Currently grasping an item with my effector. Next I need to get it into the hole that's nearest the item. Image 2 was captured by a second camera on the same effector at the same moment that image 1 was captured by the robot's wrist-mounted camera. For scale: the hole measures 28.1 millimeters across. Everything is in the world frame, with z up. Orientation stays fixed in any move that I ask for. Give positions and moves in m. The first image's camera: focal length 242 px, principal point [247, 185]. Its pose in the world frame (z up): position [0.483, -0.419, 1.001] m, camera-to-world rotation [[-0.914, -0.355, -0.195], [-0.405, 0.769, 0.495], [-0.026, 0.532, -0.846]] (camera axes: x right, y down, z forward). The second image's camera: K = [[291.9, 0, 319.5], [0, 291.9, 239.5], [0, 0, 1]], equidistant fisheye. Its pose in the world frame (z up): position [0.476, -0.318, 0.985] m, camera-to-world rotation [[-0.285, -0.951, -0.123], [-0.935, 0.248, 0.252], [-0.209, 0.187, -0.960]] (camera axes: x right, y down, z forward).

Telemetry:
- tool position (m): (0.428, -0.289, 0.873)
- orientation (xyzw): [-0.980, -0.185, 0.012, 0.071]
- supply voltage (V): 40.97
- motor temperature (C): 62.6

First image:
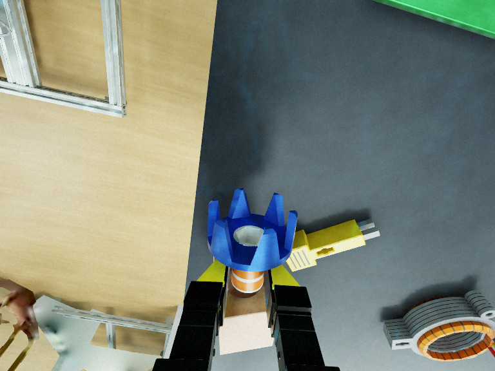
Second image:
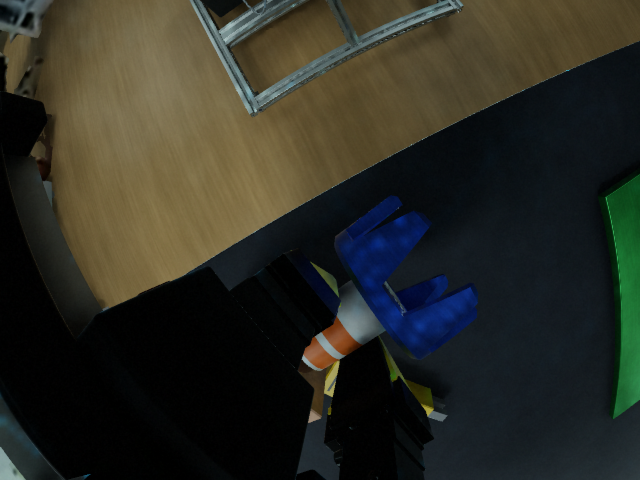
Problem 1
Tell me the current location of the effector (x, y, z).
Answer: (0.428, -0.289, 0.873)
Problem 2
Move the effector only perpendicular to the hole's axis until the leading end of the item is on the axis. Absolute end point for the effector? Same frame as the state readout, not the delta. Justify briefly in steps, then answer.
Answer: Now at (0.428, -0.289, 0.873)
Move by (0.003, 0.001, -0.002)
x: 0.428 + 0.003 = 0.431
y: -0.289 + 0.001 = -0.288
z: 0.873 - 0.002 = 0.871
Final answer: (0.431, -0.288, 0.871)
